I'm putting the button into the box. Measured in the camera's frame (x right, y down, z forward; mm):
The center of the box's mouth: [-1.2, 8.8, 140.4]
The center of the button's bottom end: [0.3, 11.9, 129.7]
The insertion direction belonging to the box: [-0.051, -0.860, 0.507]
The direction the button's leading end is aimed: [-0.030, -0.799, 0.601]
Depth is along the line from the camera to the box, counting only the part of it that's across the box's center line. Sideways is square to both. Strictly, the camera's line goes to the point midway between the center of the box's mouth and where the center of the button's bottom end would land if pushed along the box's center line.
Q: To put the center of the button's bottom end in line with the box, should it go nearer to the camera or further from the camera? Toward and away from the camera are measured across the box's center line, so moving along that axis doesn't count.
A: further
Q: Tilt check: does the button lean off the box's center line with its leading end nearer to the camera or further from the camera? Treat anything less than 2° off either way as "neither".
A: further
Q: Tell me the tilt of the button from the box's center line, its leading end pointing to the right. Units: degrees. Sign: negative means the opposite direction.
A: 1
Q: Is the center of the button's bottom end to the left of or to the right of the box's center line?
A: right
